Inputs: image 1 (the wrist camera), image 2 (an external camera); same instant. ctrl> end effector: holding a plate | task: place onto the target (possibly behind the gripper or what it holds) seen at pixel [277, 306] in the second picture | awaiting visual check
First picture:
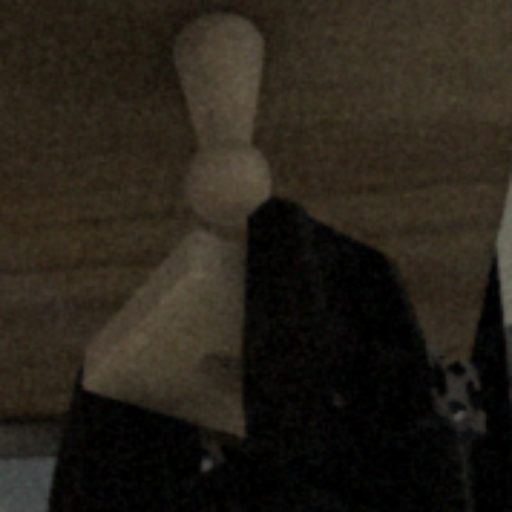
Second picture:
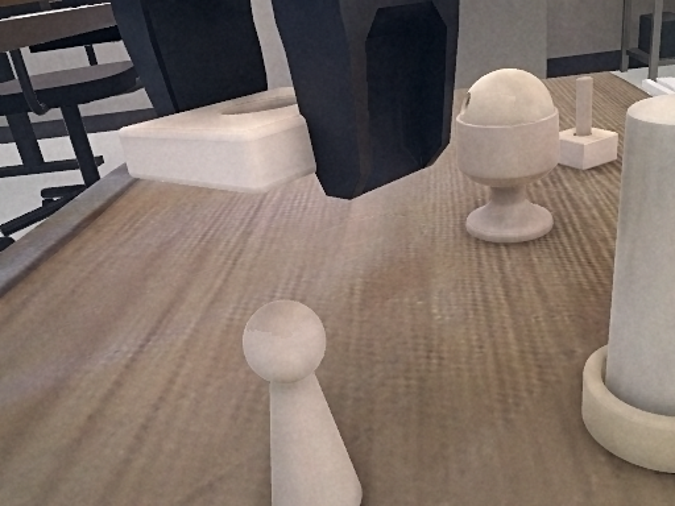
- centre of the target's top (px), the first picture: (230, 211)
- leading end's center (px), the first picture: (241, 328)
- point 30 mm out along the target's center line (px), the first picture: (237, 321)
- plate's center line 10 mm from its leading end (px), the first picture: (240, 374)
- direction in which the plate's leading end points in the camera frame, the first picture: [0.02, -0.77, 0.63]
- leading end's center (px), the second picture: (276, 155)
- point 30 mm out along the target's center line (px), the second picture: (252, 185)
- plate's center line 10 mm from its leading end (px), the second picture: (267, 106)
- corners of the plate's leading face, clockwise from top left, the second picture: (125, 179), (286, 128), (426, 130), (259, 197)
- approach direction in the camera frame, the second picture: [0.14, 0.90, 0.42]
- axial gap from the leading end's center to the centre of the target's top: 36 mm
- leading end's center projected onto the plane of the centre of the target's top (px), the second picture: (304, 306)
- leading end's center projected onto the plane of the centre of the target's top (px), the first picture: (231, 191)

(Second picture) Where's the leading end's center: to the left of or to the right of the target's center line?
right

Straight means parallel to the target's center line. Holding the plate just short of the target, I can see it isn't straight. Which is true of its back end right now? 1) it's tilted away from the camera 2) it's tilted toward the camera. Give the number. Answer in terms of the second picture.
1

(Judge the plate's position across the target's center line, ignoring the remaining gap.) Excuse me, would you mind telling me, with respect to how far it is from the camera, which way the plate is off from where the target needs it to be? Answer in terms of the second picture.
Too near the camera

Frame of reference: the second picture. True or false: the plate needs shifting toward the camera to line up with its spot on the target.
False

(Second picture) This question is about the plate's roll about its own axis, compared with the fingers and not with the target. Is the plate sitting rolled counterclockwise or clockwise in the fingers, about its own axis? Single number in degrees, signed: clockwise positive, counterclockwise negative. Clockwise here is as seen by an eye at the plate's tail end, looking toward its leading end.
-6

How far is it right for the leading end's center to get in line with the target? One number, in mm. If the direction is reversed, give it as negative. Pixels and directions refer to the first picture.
-1
